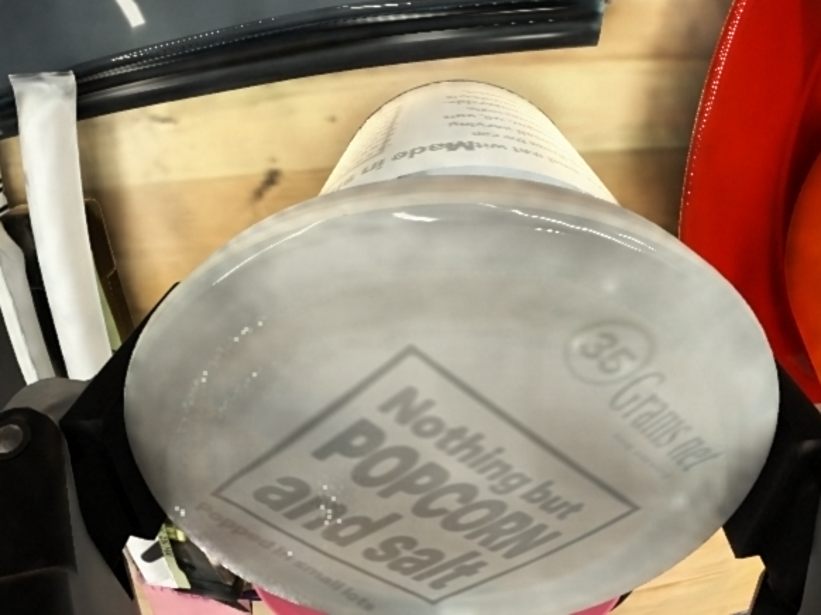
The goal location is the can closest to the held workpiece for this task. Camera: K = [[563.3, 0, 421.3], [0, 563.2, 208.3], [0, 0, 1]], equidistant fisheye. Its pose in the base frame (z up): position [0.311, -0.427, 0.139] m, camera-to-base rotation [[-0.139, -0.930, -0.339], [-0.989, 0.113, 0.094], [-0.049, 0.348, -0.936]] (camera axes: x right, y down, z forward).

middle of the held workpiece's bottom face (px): (450, 465)
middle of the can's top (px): (469, 381)
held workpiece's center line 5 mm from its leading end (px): (450, 497)
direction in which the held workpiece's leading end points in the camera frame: [0.04, -0.43, 0.90]
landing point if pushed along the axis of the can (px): (451, 348)

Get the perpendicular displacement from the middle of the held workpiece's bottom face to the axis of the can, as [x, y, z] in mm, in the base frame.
[-7.0, -2.2, 0.0]

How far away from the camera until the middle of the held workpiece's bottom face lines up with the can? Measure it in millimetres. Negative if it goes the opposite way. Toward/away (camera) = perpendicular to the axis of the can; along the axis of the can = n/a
6.7

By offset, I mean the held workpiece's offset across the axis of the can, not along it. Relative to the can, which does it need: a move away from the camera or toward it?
away

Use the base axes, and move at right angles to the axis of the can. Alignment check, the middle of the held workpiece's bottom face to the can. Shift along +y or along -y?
-y

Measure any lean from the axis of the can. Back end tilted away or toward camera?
away

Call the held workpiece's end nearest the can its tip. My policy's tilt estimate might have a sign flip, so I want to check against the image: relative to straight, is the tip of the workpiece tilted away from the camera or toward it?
The tip is tilted toward the camera.

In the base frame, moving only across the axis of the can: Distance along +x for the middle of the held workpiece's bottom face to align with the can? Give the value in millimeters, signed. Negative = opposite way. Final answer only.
-7.0

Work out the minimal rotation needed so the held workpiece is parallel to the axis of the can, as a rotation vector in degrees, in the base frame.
[0, 5, 0]

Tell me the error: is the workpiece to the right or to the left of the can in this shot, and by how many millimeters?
To the left, 2.8 millimeters

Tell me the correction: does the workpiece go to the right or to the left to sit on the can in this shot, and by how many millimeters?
To the right, 2.8 millimeters

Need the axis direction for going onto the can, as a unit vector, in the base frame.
[0.00, 0.00, -1.00]
